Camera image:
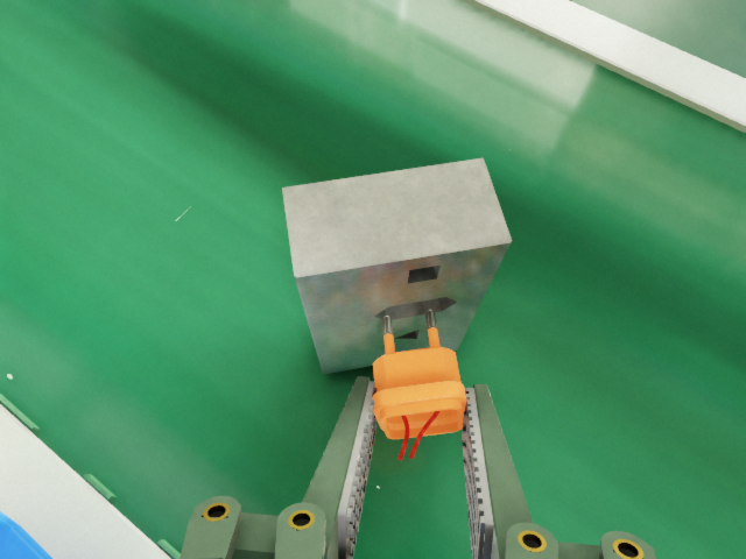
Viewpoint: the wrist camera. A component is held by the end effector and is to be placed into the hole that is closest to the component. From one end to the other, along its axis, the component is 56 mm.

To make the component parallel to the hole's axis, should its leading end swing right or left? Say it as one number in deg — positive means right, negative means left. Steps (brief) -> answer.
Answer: Leading end at (407, 313)
50 mm back along its center line: (424, 435)
If it were straight, that would be at (436, 438)
The difference has a component of 11.1 px left
At about 2.77 px/mm, that's 11.1 / 2.77 = 4.0 mm
Its rear end leans asin(4.0 / 50) = 5° that way, so its leading end points right
Answer: -5

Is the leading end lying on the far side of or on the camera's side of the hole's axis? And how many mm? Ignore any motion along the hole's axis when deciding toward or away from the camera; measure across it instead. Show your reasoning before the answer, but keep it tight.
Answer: Leading end at (407, 313), hole at (416, 309)
Gap along the axis ≈ 2.3 mm
Pushed straight in, it lands at (406, 308)
Its miss has a component of 3.0 px towards the camera
Scale that way ≈ 0.86 px/mm
Offset = 3.0 / 0.86 = 3.5 mm
Answer: Camera's side, 3.5 mm

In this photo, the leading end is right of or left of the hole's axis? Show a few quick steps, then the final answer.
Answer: Leading end at (407, 313), hole at (416, 309)
Gap along the axis ≈ 2.3 mm
Pushed straight in, it lands at (406, 308)
Its miss has a component of 9.0 px left
Scale that way ≈ 2.43 px/mm
Offset = 9.0 / 2.43 = 3.7 mm
Answer: Left

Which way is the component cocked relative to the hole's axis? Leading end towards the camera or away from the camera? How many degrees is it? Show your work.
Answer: If it were straight, the component would be seen about 70° from end-on
It's seen about 61° from end-on
Its rear end leans 70 - 61 = 9° towards the camera, so its leading end points away from the camera
Answer: Away, 9°
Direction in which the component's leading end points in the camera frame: [-0.08, -0.83, 0.55]
